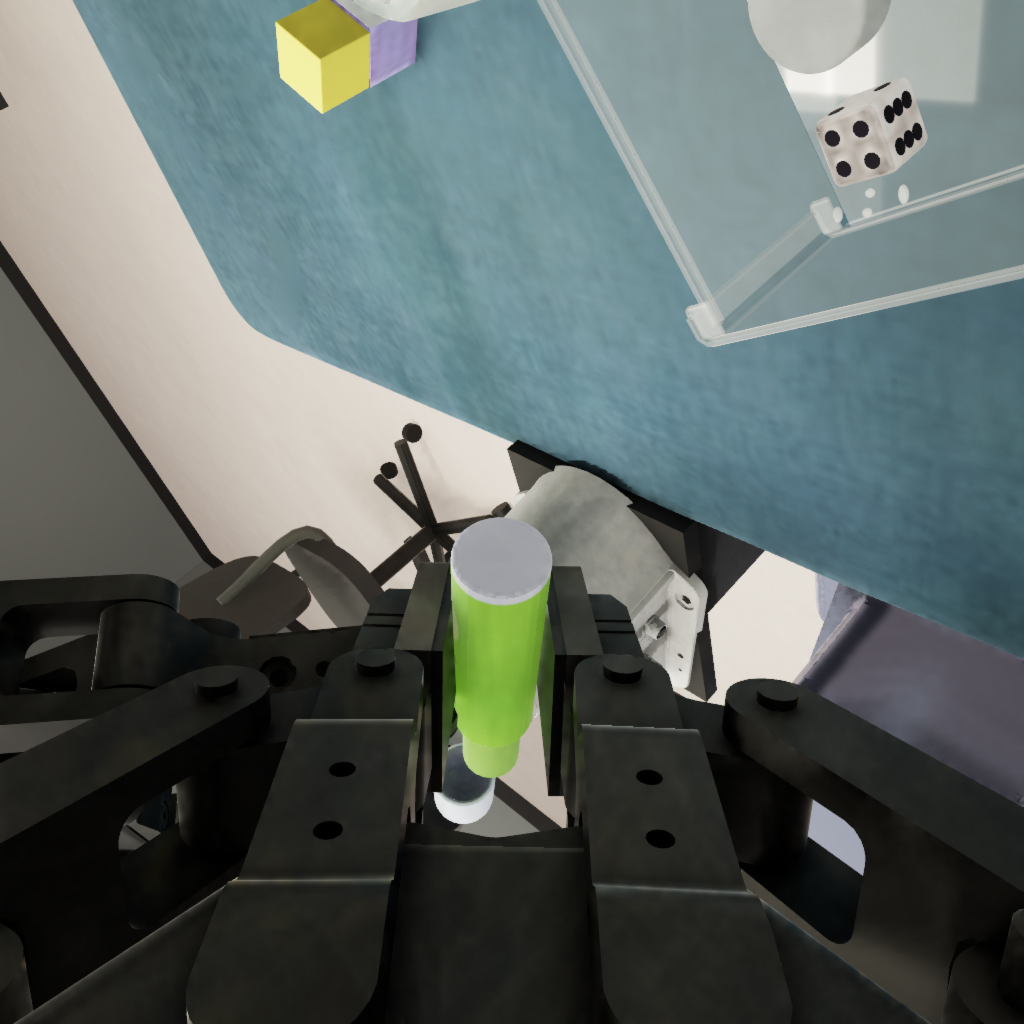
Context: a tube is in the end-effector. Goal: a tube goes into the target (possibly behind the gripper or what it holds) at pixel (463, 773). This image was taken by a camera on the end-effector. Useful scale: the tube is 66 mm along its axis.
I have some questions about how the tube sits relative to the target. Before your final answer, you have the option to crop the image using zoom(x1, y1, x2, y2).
zoom(360, 580, 600, 820)
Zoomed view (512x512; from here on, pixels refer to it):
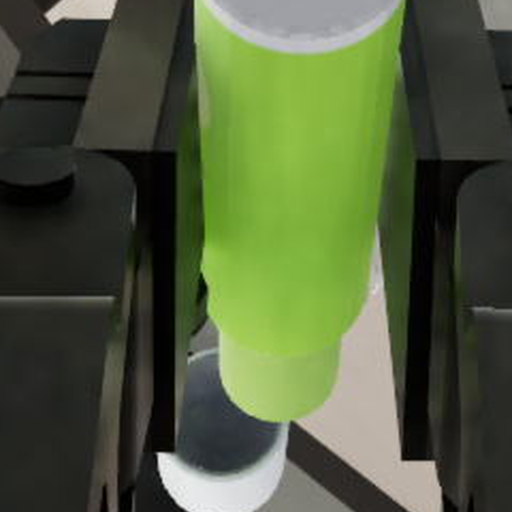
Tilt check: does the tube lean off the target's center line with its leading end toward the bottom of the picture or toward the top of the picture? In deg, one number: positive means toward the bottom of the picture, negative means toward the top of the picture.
+8.3
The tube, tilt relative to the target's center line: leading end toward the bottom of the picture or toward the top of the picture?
down
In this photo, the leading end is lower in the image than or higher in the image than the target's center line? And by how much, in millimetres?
lower, 3.8 mm
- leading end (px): (279, 365)
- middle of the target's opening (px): (221, 413)
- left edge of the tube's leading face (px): (219, 364)
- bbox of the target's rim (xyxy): [164, 355, 279, 472]
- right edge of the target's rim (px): (279, 414)
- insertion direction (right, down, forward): [-0.05, 0.51, 0.86]
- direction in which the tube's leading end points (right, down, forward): [-0.04, 0.63, 0.78]
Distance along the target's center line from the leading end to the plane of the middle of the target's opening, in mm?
Unclear when looking along the axis: about 27 to 50 mm. A side view would help.
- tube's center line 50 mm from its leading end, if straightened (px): (297, 165)
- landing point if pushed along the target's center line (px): (271, 449)
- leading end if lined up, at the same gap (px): (222, 324)
